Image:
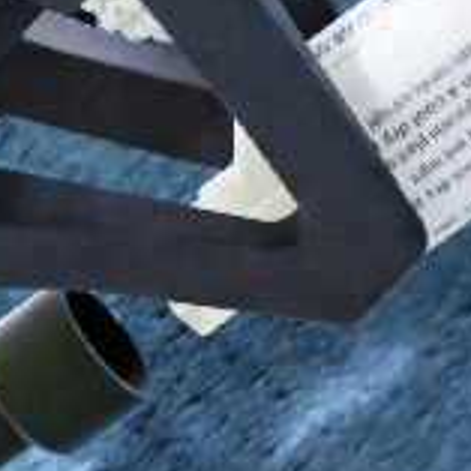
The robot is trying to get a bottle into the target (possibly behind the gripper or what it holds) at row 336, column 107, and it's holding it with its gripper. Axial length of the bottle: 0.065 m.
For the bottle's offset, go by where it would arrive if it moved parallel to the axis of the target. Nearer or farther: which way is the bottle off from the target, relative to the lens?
Nearer

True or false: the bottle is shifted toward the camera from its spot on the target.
True
